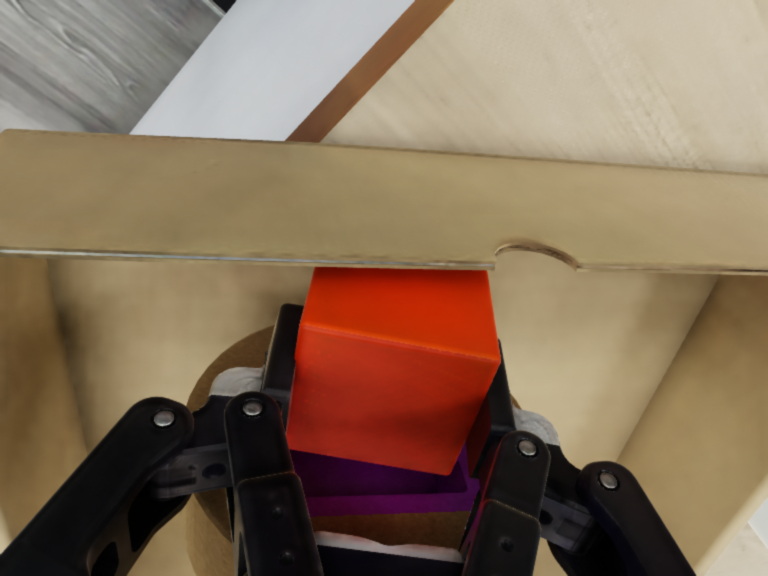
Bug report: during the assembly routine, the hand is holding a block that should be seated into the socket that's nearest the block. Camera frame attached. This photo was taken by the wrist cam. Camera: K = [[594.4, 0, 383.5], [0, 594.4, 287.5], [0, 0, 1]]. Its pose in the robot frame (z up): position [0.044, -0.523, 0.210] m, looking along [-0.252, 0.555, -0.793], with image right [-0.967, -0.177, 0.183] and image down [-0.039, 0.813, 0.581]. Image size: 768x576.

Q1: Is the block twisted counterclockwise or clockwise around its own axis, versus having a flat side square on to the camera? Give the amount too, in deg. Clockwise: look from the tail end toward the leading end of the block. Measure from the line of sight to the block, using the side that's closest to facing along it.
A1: 7 degrees counterclockwise
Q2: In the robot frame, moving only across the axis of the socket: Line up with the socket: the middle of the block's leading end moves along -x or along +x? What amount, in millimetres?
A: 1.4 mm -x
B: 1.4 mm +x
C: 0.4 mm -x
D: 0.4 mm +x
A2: B
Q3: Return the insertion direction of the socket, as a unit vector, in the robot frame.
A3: [0.00, 1.00, 0.00]
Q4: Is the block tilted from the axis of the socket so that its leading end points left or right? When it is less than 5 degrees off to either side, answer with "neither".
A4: neither
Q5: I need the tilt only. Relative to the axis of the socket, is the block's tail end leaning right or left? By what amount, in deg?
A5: 1 degree right
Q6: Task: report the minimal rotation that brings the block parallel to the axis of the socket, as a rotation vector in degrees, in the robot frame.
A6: [3, 0, 0]
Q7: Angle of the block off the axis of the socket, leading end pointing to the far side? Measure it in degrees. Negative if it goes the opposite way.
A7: 3
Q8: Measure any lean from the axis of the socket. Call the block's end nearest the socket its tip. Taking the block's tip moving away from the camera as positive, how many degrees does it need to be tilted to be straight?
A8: -3°
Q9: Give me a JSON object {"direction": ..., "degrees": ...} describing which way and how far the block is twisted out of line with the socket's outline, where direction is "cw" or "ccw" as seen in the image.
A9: {"direction": "cw", "degrees": 12}
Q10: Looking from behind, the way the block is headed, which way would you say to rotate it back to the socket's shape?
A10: Counterclockwise.
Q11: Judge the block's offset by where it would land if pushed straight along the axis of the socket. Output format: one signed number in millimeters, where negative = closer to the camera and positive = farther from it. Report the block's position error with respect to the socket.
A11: 5.4
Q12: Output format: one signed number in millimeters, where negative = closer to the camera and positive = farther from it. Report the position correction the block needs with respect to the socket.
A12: -5.4
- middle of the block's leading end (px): (372, 398)
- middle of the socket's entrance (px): (367, 422)
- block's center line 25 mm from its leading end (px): (387, 344)
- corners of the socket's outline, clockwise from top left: (282, 362), (428, 366), (469, 492), (286, 497)
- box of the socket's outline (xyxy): [282, 362, 469, 497]
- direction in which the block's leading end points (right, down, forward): [-0.19, 0.78, 0.60]
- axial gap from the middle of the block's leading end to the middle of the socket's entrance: 5.5 mm
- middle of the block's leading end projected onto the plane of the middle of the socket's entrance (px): (369, 410)
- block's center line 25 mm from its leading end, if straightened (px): (385, 341)
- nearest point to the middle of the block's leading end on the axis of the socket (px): (370, 410)
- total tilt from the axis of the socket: 3 degrees
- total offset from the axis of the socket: 5.4 mm
